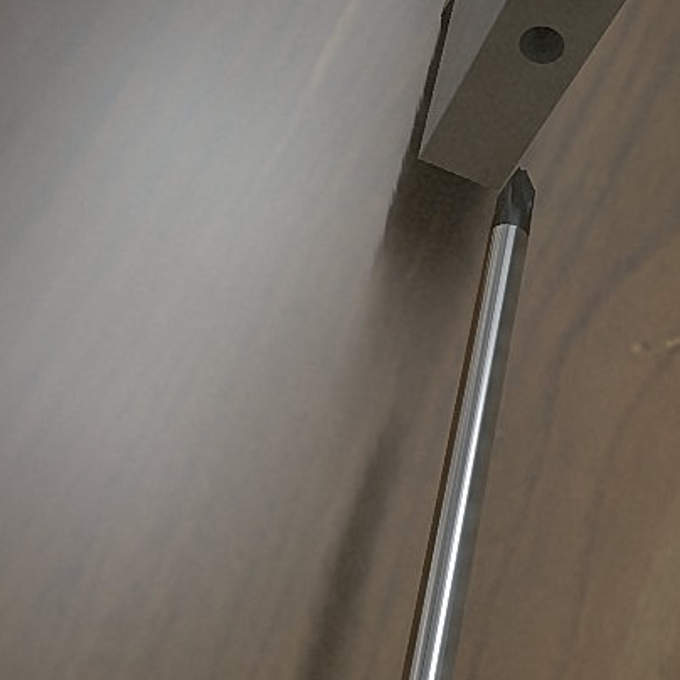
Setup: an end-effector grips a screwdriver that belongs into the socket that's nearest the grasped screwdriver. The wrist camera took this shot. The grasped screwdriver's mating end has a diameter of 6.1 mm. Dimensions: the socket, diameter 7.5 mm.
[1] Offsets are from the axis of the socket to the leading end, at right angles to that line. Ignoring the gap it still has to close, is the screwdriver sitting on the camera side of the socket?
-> No
